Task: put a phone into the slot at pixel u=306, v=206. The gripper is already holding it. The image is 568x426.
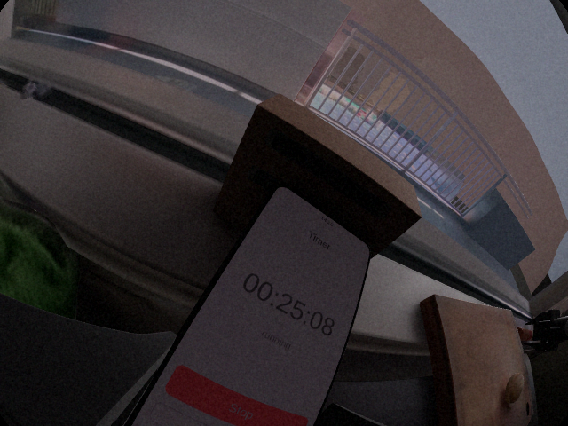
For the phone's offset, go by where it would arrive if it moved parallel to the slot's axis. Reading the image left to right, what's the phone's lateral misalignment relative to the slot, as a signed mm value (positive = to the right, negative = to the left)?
+13 mm
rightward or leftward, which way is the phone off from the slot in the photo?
rightward
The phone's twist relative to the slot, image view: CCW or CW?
CW
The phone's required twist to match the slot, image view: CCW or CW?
CCW
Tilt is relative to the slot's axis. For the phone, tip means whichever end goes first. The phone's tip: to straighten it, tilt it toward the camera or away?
Away, by 10°.
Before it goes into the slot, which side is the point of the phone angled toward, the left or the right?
It's angled toward the right.
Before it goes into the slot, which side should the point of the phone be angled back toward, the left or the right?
It should be angled back toward the left.
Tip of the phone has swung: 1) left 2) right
2
